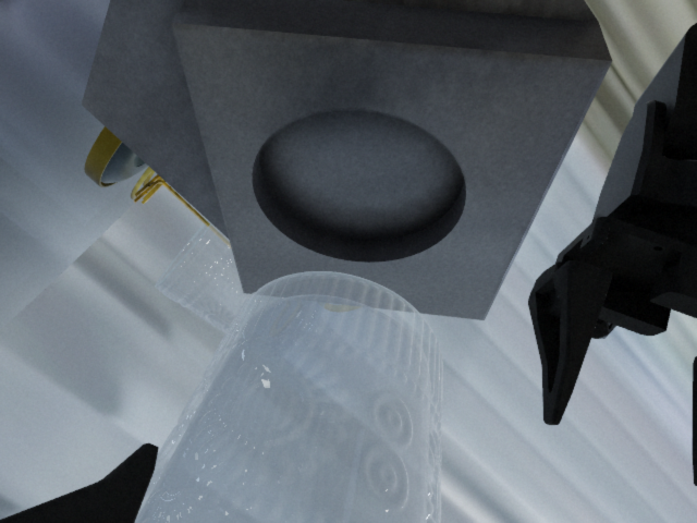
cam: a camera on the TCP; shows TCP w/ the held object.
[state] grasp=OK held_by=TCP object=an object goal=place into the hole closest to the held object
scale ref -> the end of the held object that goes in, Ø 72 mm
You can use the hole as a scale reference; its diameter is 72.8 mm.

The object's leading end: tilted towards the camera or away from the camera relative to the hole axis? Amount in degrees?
Away, 12°
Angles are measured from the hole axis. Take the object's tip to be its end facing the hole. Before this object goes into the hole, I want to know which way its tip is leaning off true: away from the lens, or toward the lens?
Away from the lens
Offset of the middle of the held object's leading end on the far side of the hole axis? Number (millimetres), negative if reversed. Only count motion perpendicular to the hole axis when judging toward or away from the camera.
31.4
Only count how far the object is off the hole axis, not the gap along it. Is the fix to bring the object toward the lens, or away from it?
Toward the lens, 31.4 mm.
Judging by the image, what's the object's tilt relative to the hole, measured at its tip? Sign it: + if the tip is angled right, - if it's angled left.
6°
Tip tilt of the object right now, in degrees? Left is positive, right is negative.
-6°
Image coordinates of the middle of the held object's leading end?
(339, 340)
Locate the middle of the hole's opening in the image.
(357, 198)
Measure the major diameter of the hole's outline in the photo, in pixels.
215 px
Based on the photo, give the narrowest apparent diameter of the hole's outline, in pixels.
151 px
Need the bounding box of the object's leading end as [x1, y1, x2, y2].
[248, 268, 436, 397]
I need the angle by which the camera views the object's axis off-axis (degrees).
51°
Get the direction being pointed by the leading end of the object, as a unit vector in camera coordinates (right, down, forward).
[0.19, -0.64, 0.74]
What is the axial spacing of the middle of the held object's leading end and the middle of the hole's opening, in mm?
38.5 mm
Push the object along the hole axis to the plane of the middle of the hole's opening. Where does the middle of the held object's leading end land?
(352, 253)
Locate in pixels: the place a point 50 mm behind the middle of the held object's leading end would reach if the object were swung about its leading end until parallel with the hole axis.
(317, 494)
